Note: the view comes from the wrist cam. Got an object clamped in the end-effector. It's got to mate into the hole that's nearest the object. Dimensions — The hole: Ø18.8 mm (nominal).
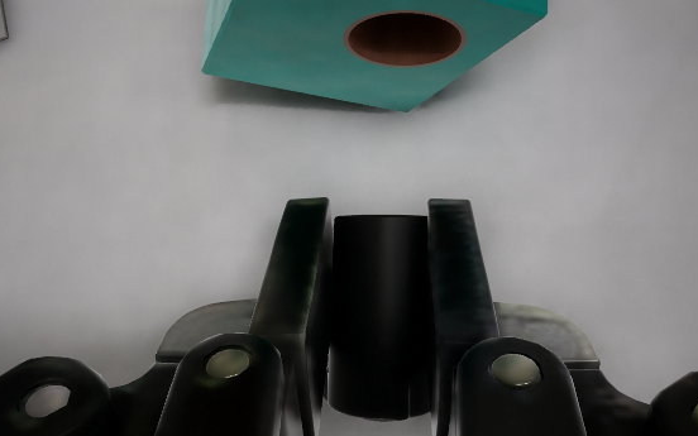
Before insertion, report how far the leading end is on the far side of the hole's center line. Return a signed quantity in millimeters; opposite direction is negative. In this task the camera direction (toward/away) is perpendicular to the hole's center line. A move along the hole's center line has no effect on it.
5

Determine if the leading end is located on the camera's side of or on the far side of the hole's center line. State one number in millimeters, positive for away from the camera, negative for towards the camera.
5

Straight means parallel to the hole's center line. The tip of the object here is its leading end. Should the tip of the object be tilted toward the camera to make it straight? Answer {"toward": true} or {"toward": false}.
{"toward": false}

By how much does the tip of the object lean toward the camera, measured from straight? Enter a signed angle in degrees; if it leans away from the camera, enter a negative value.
10°

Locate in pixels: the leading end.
[383, 215]

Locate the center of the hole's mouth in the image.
[404, 41]

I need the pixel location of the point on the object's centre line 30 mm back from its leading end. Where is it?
[383, 392]

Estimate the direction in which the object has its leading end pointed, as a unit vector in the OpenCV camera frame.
[0.00, -1.00, -0.03]

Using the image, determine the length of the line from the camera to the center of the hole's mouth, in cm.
11.5 cm

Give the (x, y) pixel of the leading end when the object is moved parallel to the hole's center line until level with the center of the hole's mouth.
[389, 55]
